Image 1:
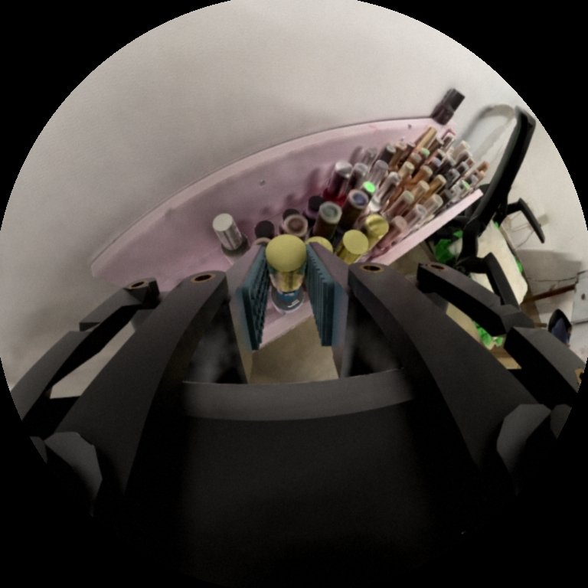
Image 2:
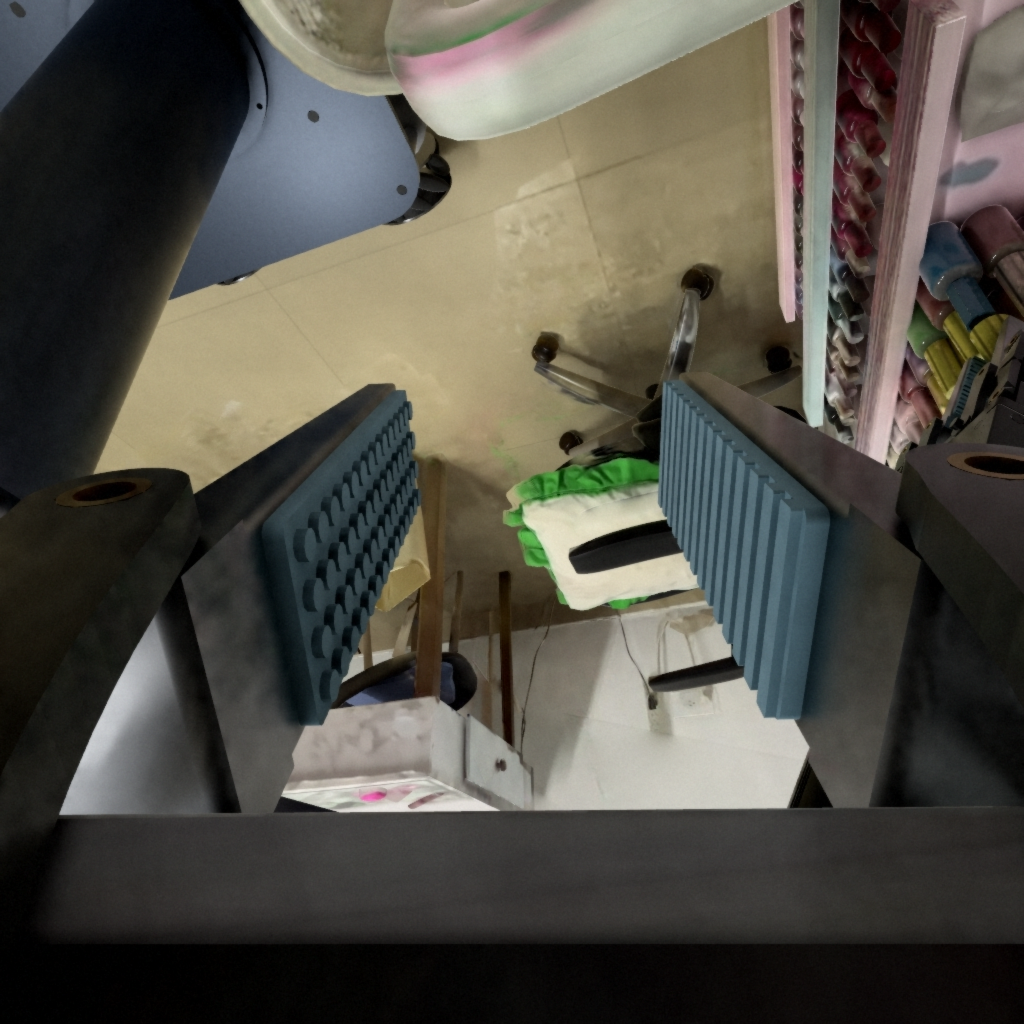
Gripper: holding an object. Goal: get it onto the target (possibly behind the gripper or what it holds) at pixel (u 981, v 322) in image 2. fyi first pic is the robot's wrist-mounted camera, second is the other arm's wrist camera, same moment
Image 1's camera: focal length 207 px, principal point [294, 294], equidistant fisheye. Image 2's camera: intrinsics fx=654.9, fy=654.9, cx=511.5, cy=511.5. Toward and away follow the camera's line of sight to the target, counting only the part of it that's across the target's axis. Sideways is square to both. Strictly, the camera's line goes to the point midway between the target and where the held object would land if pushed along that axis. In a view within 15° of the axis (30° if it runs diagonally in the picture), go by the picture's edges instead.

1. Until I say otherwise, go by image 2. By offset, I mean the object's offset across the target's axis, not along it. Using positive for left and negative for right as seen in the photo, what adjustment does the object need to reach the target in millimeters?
+1.8 mm
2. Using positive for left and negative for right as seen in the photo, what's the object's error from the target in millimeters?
-1.8 mm
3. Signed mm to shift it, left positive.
1.8 mm
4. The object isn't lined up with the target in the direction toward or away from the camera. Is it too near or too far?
Too far
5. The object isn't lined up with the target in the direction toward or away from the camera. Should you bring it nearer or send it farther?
Nearer
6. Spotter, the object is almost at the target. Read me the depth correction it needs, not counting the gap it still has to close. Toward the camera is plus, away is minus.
+2.1 mm
